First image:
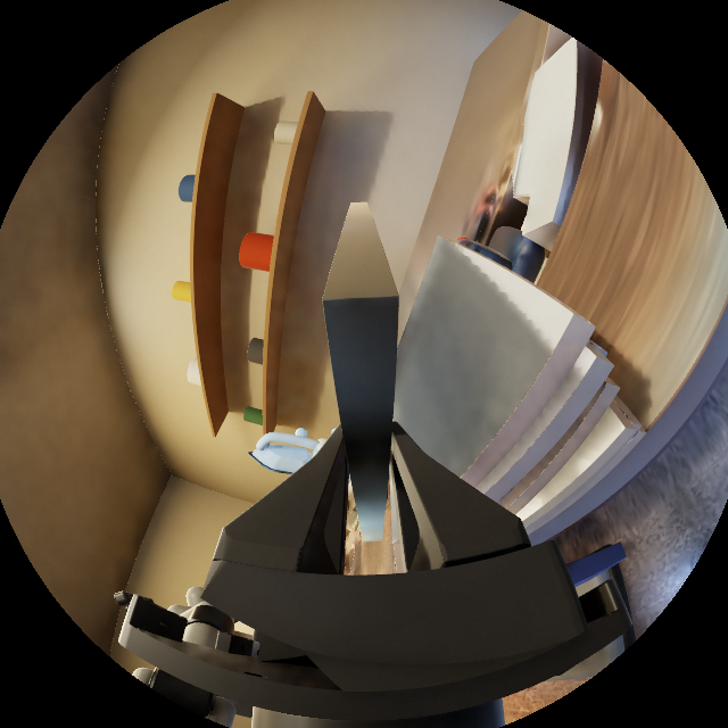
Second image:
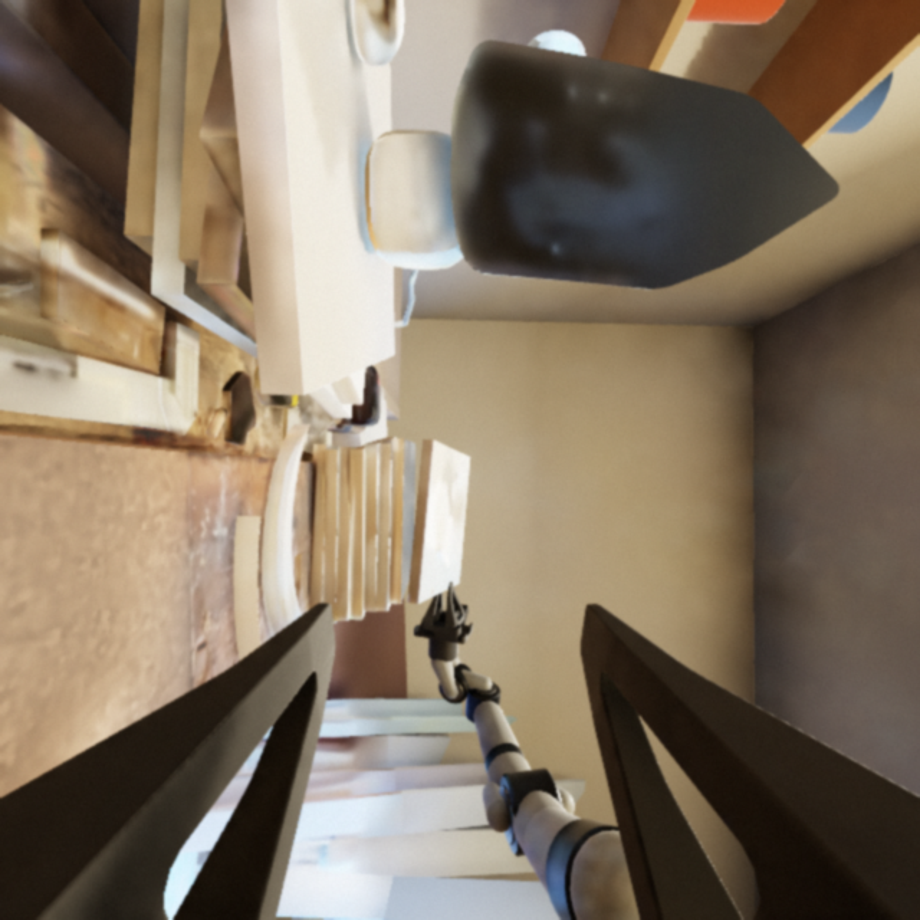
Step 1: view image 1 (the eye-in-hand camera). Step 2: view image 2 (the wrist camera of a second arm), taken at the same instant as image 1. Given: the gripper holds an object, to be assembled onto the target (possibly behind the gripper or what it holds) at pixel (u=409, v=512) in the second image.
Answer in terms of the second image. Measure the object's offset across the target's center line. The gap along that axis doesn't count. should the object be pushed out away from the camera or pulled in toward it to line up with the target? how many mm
pulled in toward the camera, 9 mm

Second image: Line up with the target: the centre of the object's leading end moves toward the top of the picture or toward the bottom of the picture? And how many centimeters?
up, 1.1 cm

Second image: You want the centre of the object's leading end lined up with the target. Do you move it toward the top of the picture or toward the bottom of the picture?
up

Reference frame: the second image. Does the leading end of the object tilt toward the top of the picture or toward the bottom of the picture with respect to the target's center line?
up

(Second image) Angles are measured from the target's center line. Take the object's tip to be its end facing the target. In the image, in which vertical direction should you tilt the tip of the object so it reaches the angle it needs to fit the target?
Down

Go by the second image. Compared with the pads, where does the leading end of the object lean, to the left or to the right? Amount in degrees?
Can't tell exactly from this view: somewhere between 114.0 degrees left and 78.0 degrees left. I'd look again from closer, or from another side.

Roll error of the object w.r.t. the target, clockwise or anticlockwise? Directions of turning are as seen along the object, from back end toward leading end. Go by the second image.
clockwise

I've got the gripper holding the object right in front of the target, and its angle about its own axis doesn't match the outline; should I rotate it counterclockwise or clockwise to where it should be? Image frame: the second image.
Rotate it 6.1° counterclockwise.

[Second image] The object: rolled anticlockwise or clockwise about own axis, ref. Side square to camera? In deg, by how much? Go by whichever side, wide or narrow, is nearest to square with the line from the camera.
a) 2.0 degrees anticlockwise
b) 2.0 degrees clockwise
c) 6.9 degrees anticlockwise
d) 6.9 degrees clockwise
a

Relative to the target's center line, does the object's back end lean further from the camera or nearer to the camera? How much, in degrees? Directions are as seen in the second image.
nearer, 16.4 degrees

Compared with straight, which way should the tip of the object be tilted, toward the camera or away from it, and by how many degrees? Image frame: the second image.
Toward the camera, 16.4°

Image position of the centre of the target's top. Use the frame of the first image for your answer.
[424, 368]

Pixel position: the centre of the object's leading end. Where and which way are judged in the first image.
[375, 356]

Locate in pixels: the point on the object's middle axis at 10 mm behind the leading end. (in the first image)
[364, 356]

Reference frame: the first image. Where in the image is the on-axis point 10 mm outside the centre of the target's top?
[415, 365]

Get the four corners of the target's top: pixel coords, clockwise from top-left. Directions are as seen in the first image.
[437, 234], [574, 312], [392, 544], [384, 382]

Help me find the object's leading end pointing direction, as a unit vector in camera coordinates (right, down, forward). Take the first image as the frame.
[1.00, -0.04, -0.01]

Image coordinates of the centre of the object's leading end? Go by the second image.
[438, 519]

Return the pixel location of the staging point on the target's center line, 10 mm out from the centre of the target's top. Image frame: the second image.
[415, 512]

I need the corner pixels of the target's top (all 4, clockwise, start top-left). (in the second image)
[403, 438], [416, 443], [413, 568], [400, 604]

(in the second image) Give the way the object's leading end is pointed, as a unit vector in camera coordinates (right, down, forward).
[-0.96, -0.06, 0.28]

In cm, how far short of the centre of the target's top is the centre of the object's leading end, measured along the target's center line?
5.3 cm

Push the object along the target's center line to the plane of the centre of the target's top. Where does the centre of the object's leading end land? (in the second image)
[409, 518]

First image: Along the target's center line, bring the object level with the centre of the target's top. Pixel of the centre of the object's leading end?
[429, 369]

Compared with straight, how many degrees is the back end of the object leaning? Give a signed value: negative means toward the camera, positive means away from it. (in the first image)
+6.8°

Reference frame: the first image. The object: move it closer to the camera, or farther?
Farther

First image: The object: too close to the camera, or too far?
Too close
